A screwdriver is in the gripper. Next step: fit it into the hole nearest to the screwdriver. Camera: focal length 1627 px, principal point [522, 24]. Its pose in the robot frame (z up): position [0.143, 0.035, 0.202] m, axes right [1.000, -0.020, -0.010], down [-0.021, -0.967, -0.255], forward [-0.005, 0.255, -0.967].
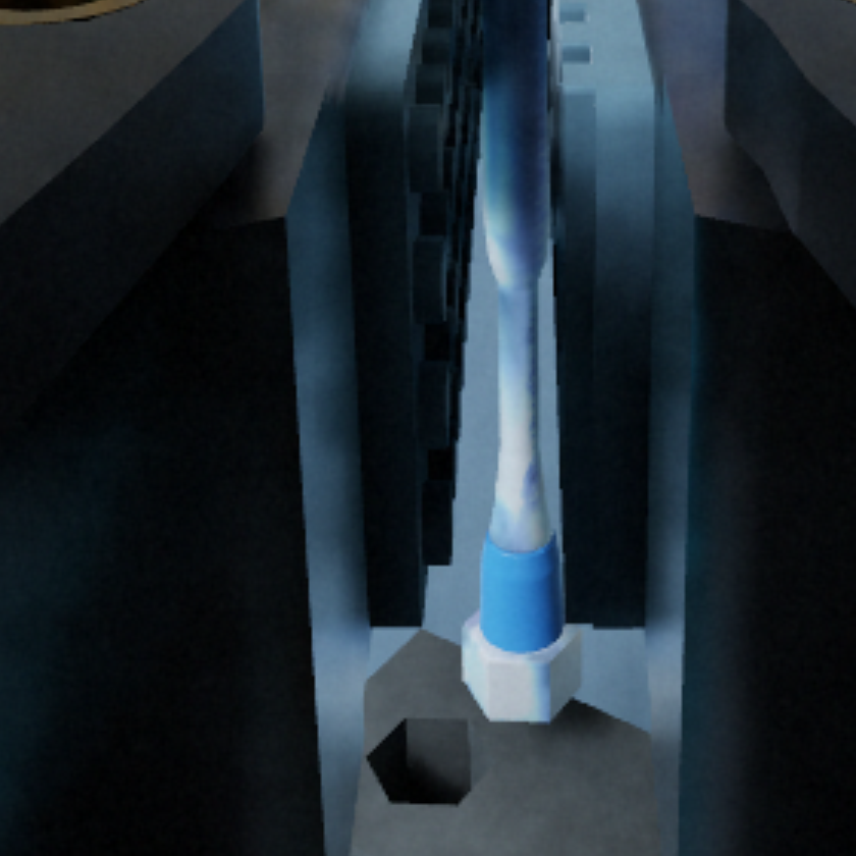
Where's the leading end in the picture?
[522, 686]

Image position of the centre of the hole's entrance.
[430, 760]

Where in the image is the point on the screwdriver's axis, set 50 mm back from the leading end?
[516, 110]

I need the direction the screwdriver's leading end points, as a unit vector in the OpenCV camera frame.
[0.01, 0.95, 0.32]

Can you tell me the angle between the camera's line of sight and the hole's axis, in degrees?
46°

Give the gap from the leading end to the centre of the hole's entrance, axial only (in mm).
4.6 mm

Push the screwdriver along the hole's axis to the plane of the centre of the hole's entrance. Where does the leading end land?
[523, 731]

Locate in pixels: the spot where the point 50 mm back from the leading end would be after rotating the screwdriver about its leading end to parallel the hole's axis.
[507, 113]

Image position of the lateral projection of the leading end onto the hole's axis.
[428, 714]

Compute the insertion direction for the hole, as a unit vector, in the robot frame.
[0.00, -0.83, -0.56]

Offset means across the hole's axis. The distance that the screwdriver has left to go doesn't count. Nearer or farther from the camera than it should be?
farther

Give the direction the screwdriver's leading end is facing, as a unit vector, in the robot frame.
[-0.01, -0.83, -0.55]

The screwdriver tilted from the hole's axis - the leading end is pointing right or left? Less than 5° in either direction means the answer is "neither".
neither

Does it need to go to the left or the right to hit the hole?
left

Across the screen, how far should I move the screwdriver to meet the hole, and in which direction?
7.6 mm to the left
